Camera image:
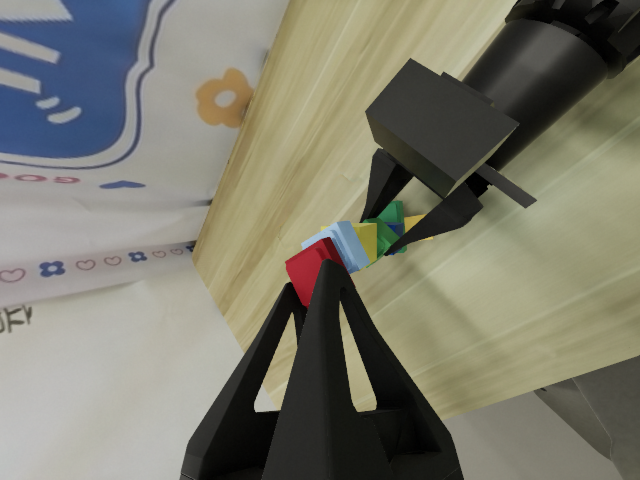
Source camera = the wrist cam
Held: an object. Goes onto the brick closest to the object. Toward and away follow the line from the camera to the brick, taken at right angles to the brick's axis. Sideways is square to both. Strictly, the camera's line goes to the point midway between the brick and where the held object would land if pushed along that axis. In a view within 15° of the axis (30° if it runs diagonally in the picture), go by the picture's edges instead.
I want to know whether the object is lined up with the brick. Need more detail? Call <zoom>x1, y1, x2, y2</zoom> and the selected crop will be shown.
<zoom>250, 200, 400, 350</zoom>
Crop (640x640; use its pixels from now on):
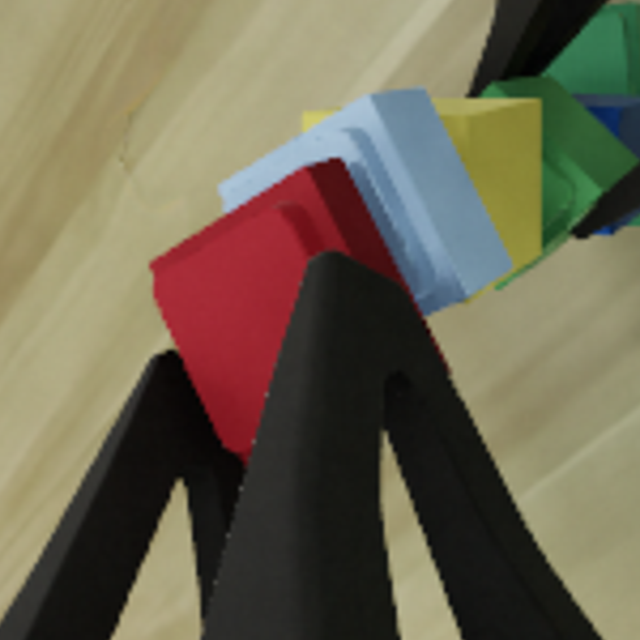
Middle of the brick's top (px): [314, 244]
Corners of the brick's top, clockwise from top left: [214, 198], [344, 119], [430, 297], [287, 359]
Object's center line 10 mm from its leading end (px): [270, 325]
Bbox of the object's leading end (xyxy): [189, 153, 455, 441]
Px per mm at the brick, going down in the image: 7.0
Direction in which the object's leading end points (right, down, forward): [0.54, -0.14, 0.83]
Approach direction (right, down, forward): [0.55, -0.13, 0.82]
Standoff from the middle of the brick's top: 4.1 mm
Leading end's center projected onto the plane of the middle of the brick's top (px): [326, 298]
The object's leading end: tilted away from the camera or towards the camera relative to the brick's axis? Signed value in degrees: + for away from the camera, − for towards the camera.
0
